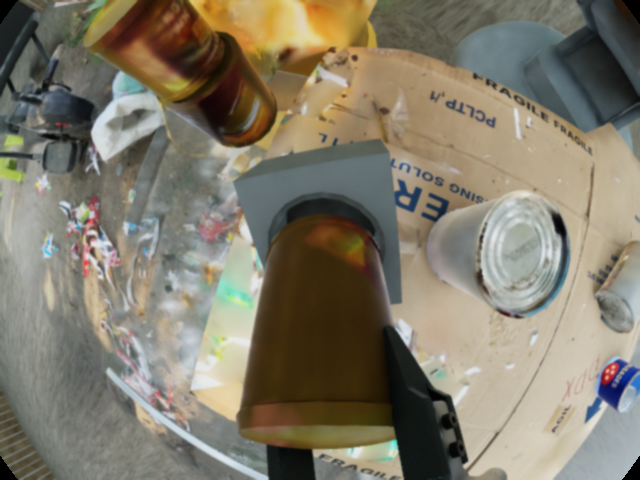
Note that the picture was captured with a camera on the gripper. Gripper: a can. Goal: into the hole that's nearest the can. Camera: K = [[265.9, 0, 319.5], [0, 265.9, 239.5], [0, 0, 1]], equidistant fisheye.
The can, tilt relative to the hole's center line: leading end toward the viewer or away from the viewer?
toward

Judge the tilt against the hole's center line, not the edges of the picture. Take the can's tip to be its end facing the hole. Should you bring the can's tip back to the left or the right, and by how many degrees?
The right, 9°

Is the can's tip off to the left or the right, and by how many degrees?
The left, 9°

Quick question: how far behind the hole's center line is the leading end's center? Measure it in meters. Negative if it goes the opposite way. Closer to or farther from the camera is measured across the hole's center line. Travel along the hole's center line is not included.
0.0002
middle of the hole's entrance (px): (325, 249)
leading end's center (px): (323, 260)
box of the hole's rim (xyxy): [273, 198, 379, 291]
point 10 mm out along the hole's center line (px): (323, 257)
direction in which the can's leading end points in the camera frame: [0.00, -0.62, 0.78]
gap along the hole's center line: 0.0121 m
